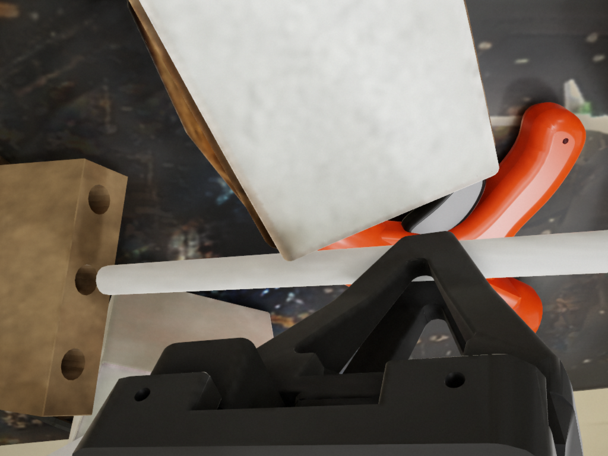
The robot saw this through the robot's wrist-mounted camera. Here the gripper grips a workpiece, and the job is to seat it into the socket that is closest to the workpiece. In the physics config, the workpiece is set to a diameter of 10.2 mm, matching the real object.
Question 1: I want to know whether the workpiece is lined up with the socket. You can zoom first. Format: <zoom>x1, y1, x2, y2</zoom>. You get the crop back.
<zoom>60, 200, 210, 350</zoom>
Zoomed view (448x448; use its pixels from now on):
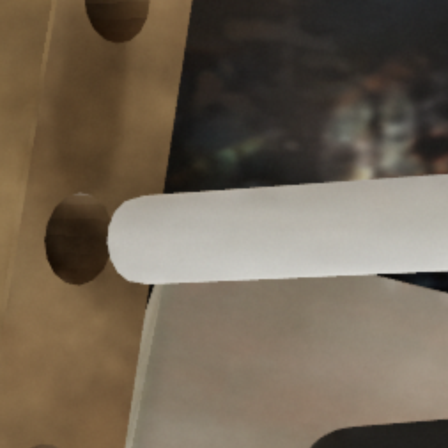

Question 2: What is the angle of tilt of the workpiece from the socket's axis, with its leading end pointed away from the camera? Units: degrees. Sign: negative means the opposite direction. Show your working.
If it were straight, the workpiece would be seen about 46° from end-on
It's seen about 47° from end-on
Its tail end leans 47 - 46 = 1° away from the camera, so its leading end points toward the camera
So: -1

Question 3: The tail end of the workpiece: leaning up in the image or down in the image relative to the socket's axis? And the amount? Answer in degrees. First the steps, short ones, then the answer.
Leading end at [138, 240]
30 mm back along its center line: [341, 228]
If it were straight, that would be at [340, 247]
The difference has a component of 18.6 px up in the image
At about 9.04 px/mm, that's 18.6 / 9.04 = 2.1 mm
Its tail end leans asin(2.1 / 30) = 4° that way, so its leading end points down in the image
So: 4° up

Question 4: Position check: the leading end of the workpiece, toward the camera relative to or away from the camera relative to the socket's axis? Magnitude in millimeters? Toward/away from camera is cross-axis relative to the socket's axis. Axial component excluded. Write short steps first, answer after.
Leading end at [138, 240], socket at [79, 239]
Gap along the axis ≈ 9.5 mm
Pushed straight in, it lands at [78, 238]
Its miss has a component of 1.1 px toward the camera
Scale that way ≈ 6.2 px/mm
Offset = 1.1 / 6.2 = 0.2 mm
So: 0.2 mm toward
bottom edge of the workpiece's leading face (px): [137, 284]
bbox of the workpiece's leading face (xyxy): [106, 197, 168, 283]
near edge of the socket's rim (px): [44, 237]
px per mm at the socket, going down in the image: 8.4
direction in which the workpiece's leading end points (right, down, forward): [-0.89, 0.08, 0.45]
